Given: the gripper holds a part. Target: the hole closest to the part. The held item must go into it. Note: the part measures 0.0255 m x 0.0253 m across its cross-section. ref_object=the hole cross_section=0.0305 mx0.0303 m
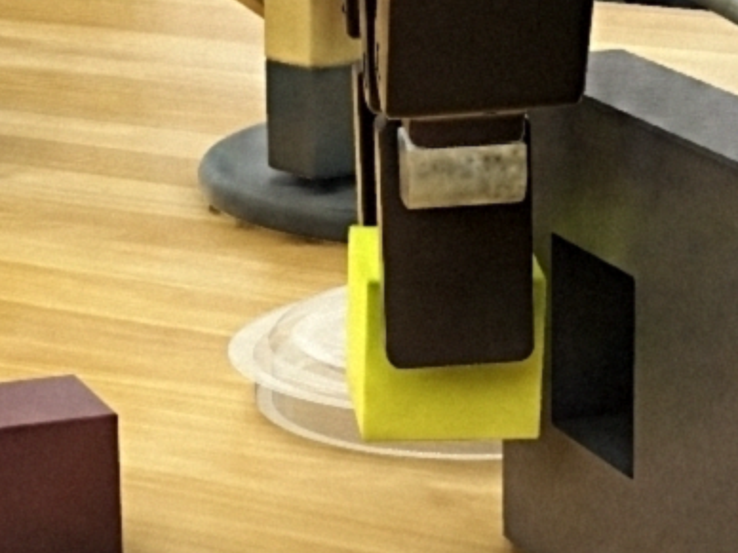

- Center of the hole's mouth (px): (591, 353)
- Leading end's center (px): (529, 329)
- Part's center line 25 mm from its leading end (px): (365, 332)
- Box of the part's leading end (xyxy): [513, 222, 547, 439]
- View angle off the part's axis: 81°
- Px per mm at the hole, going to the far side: 2.6
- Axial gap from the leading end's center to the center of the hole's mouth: 5 mm
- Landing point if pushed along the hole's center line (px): (558, 326)
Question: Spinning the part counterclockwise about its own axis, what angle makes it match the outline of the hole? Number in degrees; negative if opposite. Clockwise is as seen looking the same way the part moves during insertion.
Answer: 6
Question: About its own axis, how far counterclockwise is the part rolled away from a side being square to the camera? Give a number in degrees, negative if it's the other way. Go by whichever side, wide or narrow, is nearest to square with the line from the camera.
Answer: -21
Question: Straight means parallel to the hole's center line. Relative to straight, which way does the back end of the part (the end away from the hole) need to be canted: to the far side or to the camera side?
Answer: Camera side
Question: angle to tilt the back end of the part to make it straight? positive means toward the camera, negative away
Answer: +13°
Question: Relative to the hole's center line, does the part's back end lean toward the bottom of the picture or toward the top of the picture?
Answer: Up
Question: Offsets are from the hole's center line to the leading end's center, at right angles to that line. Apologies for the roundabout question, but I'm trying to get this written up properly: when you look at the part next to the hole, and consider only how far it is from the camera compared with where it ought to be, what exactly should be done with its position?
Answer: Move it closer to the camera
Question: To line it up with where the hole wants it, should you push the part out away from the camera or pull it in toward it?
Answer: Pull in
